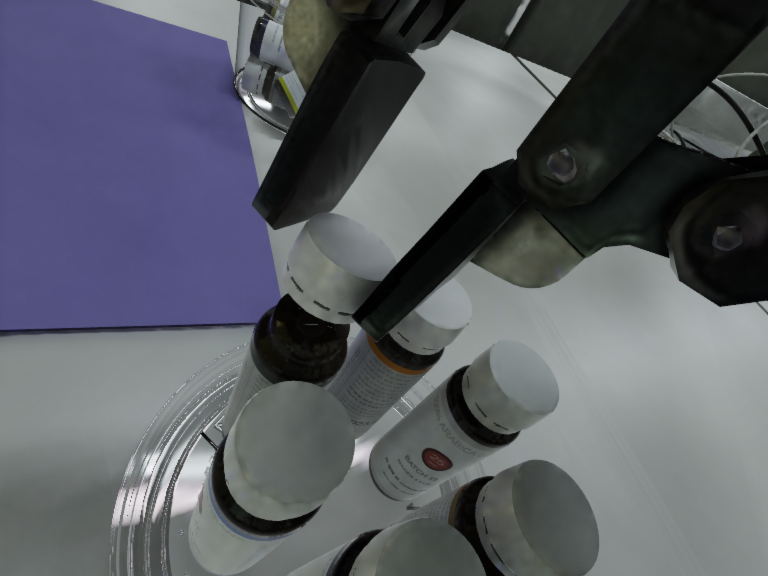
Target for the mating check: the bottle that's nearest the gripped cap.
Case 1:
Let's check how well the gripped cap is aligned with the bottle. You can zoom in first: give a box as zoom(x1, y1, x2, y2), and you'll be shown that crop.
zoom(210, 210, 420, 420)
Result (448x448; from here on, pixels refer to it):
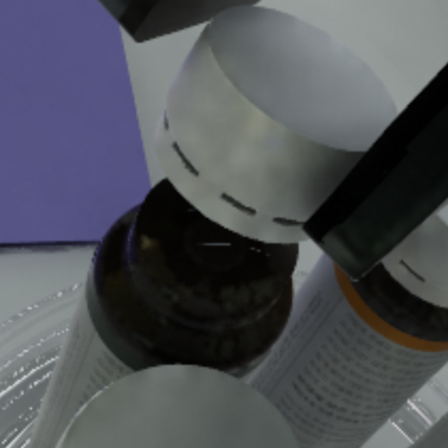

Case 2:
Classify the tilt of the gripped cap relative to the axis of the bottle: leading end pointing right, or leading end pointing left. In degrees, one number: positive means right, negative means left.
-5

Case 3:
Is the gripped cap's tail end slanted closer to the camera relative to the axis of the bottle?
no

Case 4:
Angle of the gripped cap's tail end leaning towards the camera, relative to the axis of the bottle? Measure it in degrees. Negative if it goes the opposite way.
-12

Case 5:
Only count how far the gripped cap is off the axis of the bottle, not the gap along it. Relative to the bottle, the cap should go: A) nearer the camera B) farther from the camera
A

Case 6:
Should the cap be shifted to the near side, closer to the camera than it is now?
Yes

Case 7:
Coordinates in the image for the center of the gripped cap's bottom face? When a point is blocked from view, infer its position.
(247, 169)

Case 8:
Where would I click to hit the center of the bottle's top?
(221, 232)

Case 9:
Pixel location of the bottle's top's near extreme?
(189, 296)

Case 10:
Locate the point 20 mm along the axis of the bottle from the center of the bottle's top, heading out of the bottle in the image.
(281, 115)

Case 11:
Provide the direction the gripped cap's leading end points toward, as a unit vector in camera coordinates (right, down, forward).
[-0.51, 0.69, 0.51]

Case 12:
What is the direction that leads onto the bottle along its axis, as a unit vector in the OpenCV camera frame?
[-0.40, 0.61, 0.68]

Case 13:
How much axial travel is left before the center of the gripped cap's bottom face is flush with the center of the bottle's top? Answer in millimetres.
9.2 mm

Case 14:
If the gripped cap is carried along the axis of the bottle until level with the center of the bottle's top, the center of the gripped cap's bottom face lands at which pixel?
(222, 218)

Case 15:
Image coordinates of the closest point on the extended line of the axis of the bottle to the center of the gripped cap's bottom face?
(246, 183)

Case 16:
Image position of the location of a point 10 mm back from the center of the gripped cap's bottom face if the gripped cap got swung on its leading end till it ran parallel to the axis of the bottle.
(279, 106)
